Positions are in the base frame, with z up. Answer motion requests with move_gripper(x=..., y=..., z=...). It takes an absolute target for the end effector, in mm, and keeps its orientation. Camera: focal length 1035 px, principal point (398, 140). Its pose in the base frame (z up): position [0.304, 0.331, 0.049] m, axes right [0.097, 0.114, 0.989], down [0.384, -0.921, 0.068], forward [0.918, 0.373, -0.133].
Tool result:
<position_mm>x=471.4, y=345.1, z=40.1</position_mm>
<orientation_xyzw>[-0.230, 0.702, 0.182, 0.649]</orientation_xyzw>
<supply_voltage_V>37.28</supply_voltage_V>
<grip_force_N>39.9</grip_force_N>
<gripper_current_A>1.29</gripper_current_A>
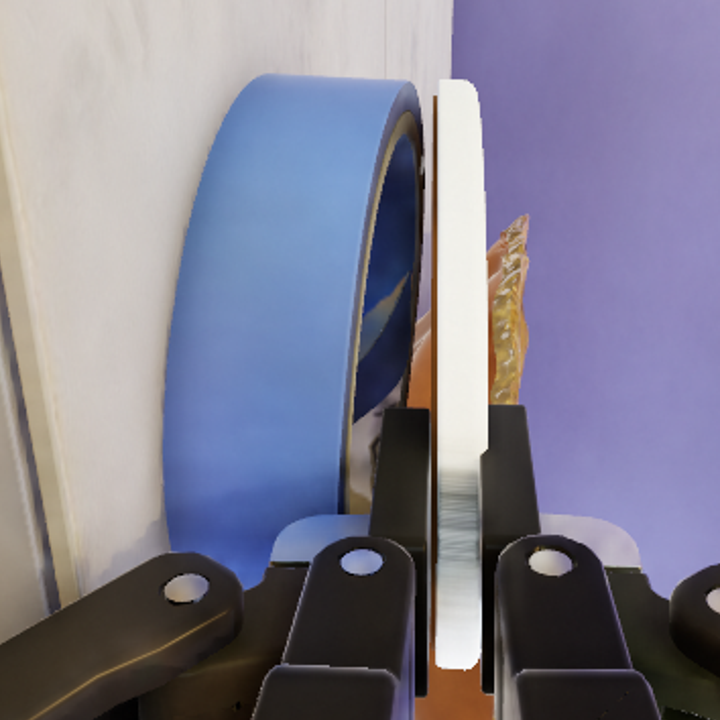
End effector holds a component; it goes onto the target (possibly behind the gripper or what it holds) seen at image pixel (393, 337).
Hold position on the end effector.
move_gripper(x=471.4, y=345.1, z=40.1)

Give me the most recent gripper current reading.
1.29 A
